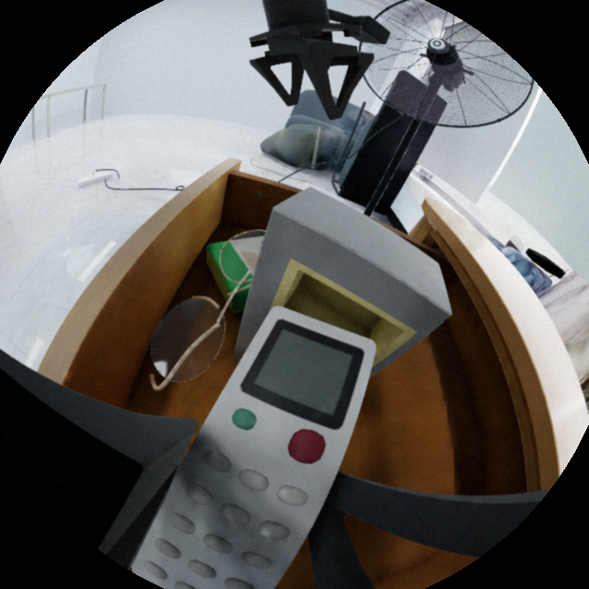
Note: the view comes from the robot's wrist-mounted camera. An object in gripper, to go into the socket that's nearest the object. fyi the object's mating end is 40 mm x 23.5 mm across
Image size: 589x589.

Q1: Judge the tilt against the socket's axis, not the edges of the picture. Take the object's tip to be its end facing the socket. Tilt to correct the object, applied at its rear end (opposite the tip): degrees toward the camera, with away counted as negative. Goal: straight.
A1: 8.0°
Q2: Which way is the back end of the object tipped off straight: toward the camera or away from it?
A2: The back end is tipped away from the camera.
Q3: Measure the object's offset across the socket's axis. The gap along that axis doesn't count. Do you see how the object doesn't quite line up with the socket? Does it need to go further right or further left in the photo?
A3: It needs to go further right.
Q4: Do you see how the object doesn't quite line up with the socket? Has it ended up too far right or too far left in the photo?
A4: It's ended up too far left.
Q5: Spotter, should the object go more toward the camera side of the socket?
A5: Yes
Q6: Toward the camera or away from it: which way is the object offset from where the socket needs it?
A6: Away
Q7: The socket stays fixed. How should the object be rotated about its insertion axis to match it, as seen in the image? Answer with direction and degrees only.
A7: clockwise 13.0 degrees
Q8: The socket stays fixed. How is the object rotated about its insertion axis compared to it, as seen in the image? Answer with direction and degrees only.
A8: counterclockwise 13.0 degrees
